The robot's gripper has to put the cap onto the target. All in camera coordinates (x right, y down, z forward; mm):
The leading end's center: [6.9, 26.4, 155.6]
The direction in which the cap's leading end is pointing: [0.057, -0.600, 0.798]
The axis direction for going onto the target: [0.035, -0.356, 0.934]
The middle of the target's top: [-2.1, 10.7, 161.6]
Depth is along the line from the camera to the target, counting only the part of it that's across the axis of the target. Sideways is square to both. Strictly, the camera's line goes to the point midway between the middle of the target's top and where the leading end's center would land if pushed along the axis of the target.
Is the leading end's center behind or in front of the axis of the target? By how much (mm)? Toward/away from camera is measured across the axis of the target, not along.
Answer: 12 mm behind
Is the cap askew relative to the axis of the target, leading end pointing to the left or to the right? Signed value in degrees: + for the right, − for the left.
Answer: 1
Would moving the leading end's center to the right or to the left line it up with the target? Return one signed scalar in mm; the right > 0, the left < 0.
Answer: -10
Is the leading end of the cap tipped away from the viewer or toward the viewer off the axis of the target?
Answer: toward
